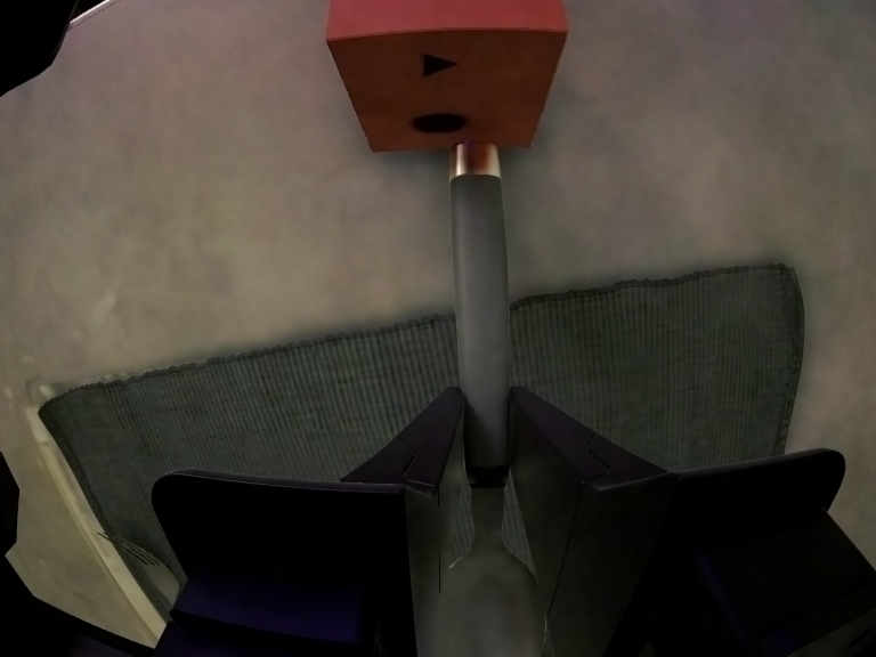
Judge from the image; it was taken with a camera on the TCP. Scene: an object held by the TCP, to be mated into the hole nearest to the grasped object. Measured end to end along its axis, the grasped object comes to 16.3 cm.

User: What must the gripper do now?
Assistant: Swing the object's tail end 8° away from the camera, pivoting on its leading end. Shift the object 10.0 mm left. Then guide it straight in.
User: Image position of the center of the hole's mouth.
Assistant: (439, 123)
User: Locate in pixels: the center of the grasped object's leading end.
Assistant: (473, 148)
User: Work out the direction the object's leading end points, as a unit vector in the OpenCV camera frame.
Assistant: [-0.02, -0.98, 0.21]
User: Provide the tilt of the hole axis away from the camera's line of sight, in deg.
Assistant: 60
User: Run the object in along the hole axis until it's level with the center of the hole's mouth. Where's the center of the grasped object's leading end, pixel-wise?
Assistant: (471, 121)
